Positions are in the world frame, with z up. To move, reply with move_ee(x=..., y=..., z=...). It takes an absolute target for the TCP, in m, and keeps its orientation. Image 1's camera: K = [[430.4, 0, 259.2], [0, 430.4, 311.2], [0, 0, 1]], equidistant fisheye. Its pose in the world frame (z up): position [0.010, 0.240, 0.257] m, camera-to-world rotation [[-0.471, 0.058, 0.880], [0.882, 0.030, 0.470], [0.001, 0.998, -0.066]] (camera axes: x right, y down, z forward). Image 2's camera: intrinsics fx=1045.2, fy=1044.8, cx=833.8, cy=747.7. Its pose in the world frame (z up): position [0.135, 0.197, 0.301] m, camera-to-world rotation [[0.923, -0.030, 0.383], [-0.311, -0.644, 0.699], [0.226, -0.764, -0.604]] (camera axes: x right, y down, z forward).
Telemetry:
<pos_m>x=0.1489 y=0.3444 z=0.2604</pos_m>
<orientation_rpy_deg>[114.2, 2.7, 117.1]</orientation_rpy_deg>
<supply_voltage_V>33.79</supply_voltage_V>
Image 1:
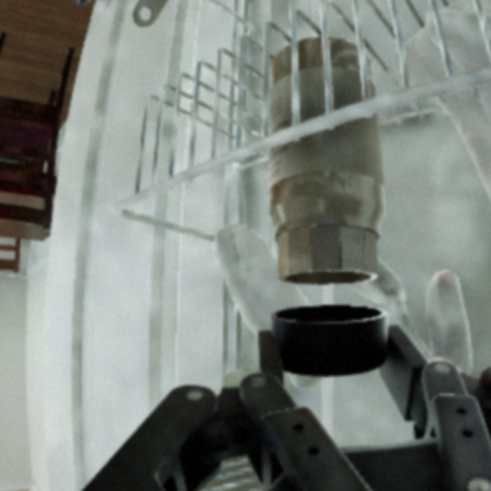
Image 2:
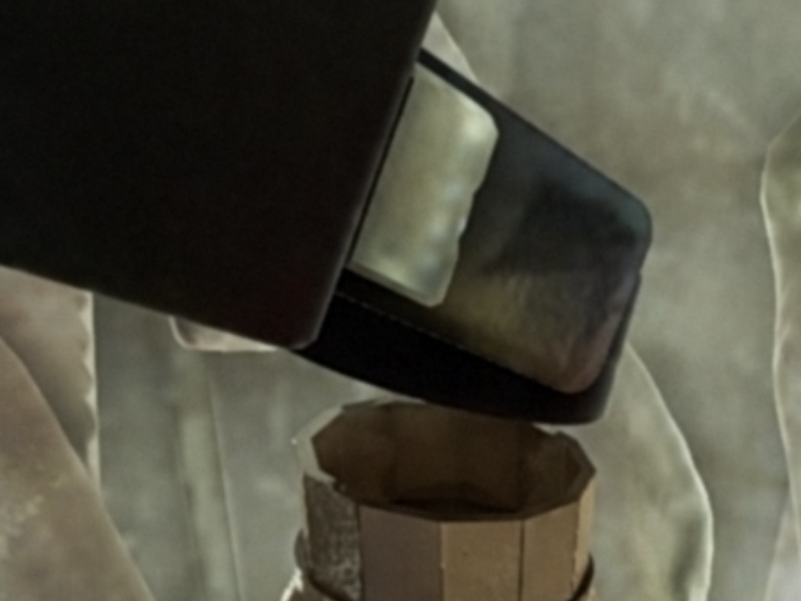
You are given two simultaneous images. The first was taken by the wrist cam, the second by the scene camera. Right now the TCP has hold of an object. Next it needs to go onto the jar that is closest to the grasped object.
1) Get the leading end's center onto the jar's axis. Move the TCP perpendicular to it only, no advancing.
move_ee(x=0.1510, y=0.3459, z=0.2604)

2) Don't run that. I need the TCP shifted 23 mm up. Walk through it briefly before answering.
Now at x=0.1489 y=0.3444 z=0.2604
Move by x=0.0000 y=0.0000 z=0.0230
x: 0.1489 + 0.0000 = 0.1489
y: 0.3444 + 0.0000 = 0.3444
z: 0.2604 + 0.0230 = 0.2834
Answer: move_ee(x=0.1489, y=0.3444, z=0.2834)
